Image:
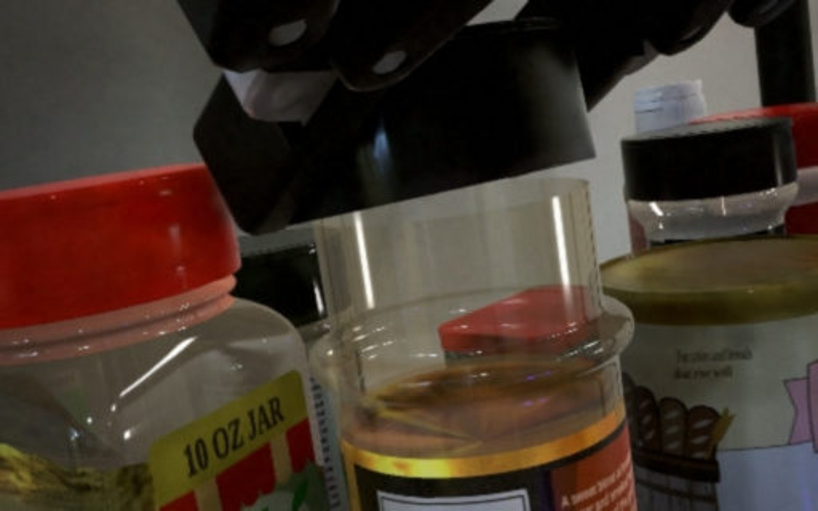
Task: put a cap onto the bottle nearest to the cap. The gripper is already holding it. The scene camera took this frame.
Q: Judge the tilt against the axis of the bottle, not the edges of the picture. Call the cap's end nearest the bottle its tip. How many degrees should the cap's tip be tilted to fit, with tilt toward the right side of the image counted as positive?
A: -4°

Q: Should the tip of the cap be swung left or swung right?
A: It should be swung left.

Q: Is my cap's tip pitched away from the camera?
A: No.

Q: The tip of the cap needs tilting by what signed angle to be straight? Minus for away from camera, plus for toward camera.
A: -5°

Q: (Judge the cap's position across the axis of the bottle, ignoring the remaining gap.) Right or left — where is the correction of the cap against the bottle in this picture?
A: Right

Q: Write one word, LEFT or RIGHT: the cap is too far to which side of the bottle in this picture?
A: LEFT

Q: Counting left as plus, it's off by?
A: 2.5 mm

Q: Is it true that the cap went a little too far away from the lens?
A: Yes

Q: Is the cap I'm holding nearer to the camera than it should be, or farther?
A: It's farther than it should be.

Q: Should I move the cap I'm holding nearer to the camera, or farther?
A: I should move it nearer.
